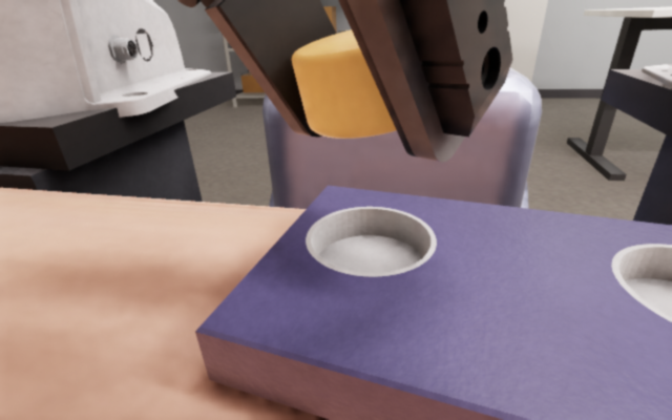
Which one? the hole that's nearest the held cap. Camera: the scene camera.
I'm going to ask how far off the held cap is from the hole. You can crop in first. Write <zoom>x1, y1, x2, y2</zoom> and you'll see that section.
<zoom>270, 0, 610, 340</zoom>
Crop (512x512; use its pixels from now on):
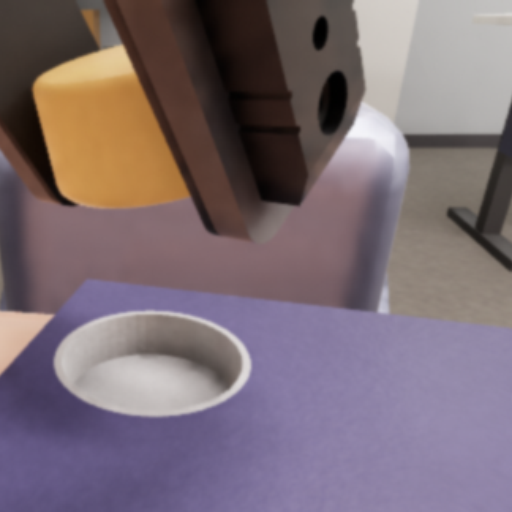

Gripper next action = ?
Swing the held cap's tail end 10° right and 5° to the far side, pivoting on its leading end. Move the held cap 0.8 mm left. Then guide it straight in.
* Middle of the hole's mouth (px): x=150, y=355
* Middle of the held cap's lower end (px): x=157, y=168
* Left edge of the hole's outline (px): x=62, y=354
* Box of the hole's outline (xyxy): [61, 314, 242, 410]
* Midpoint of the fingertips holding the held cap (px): x=155, y=147
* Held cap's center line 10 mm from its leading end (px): x=146, y=101
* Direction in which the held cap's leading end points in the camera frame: [0.22, 0.83, 0.52]
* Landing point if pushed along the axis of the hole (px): x=155, y=356
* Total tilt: 11°
